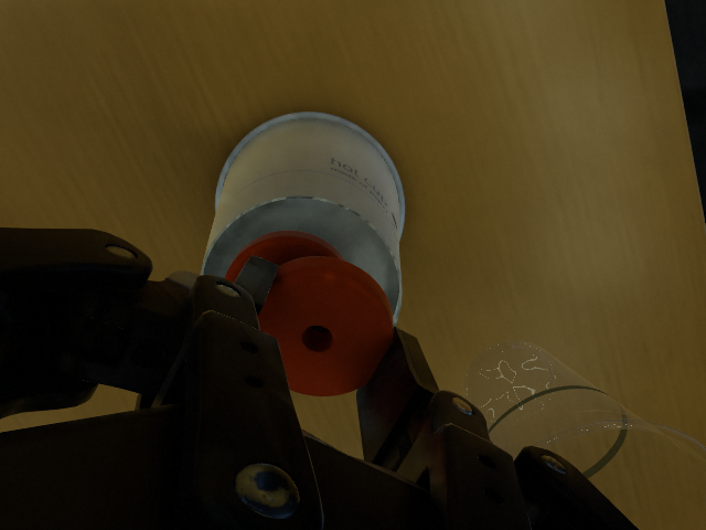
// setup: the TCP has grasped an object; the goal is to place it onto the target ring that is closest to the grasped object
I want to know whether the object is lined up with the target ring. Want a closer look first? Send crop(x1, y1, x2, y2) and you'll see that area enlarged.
crop(130, 160, 460, 490)
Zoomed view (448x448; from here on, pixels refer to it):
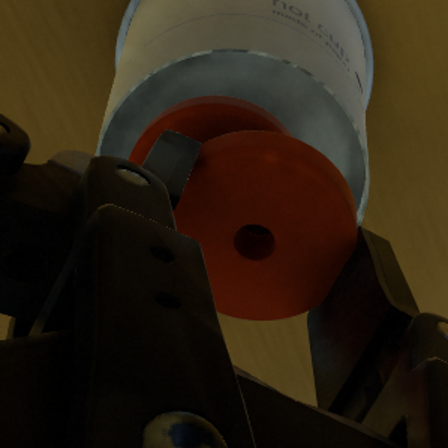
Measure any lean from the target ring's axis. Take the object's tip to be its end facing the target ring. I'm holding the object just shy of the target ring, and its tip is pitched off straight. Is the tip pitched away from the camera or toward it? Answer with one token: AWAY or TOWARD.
TOWARD
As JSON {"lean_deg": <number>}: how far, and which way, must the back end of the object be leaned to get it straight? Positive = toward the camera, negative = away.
{"lean_deg": 8}
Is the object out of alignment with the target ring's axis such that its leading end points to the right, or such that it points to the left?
right
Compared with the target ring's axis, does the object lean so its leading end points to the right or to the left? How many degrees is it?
right, 5 degrees
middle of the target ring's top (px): (214, 194)
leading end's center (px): (260, 214)
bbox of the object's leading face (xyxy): [165, 127, 356, 293]
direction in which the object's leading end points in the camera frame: [0.07, -0.44, 0.90]
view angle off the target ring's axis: 22 degrees
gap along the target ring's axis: 0.90 cm
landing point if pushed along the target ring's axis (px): (260, 197)
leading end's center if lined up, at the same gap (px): (212, 212)
